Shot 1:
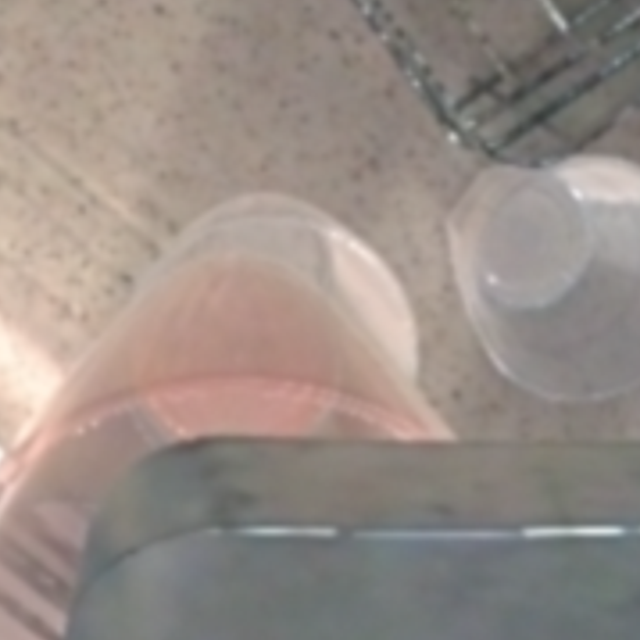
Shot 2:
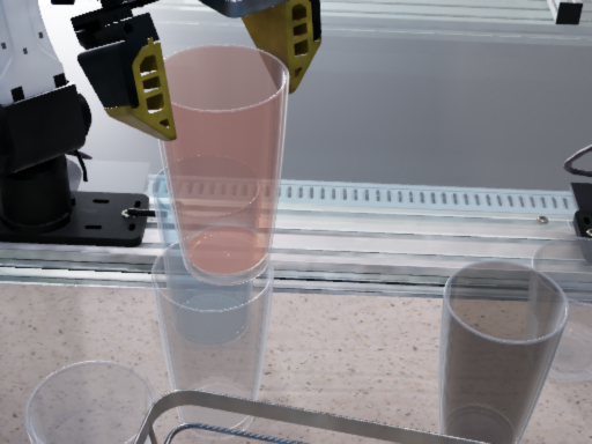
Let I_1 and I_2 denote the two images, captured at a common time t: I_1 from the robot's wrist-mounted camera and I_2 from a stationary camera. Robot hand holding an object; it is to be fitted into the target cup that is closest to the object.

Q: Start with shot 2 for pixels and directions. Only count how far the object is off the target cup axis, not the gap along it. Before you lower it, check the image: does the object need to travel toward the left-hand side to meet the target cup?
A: Yes

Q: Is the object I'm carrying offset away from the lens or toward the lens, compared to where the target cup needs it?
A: It's offset away from the lens.
